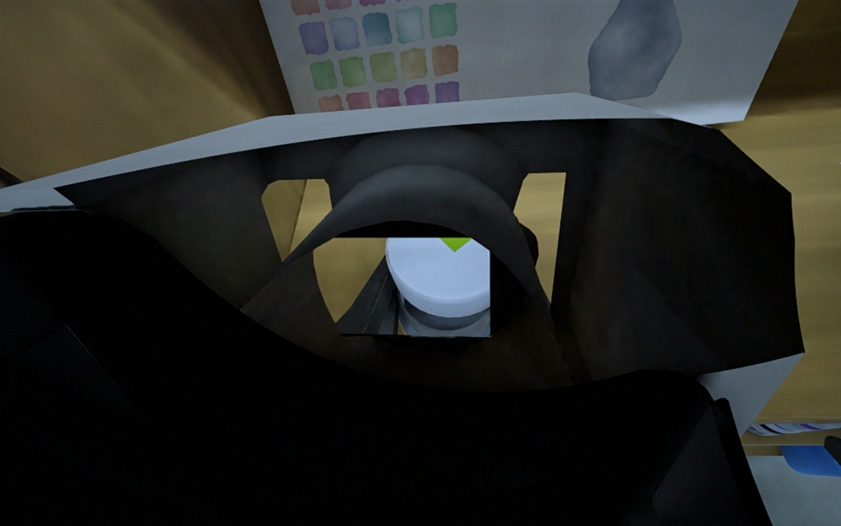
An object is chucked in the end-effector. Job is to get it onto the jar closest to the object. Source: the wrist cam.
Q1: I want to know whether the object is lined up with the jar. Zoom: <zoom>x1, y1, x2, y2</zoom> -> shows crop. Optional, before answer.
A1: <zoom>310, 170, 490, 350</zoom>
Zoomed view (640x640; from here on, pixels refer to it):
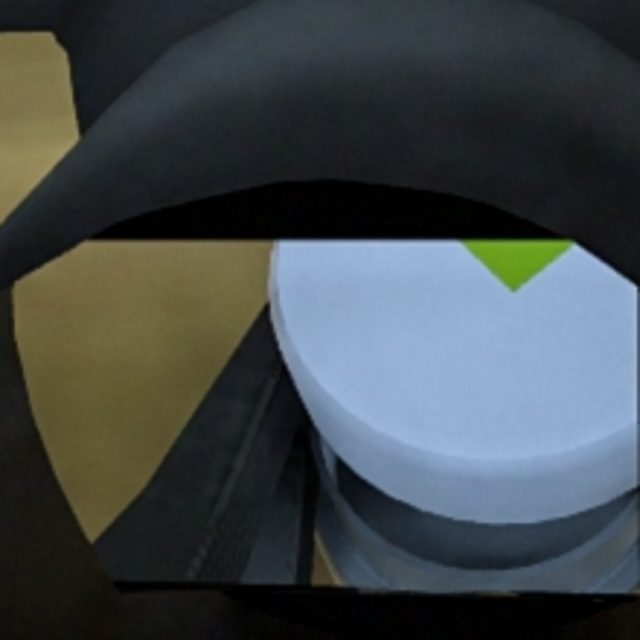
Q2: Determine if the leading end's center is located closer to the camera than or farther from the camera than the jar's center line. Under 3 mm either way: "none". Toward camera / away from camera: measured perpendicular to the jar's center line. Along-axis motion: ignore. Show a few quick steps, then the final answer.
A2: Leading end at x=504, y=319, jar at x=486, y=405
Gap along the axis ≈ 10.8 mm
Pushed straight on, it lands at x=507, y=367
Its miss has a component of 36.8 px farther from the camera
Scale that way ≈ 7.74 px/mm
Offset = 36.8 / 7.74 = 4.8 mm
So: farther
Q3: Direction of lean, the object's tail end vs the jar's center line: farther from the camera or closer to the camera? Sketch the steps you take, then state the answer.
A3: Leading end at x=504, y=319
10 mm back along its center line: x=500, y=270
If it were straight, that would be at x=500, y=268
The difference has a component of 2.3 px closer to the camera
At about 8.35 px/mm, that's 2.3 / 8.35 = 0.3 mm
Its tail end leans asin(0.3 / 10) = 2° that way, so its leading end points farther from the camera
So: closer
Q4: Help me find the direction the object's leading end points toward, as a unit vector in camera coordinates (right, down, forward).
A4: [0.12, 0.48, 0.87]
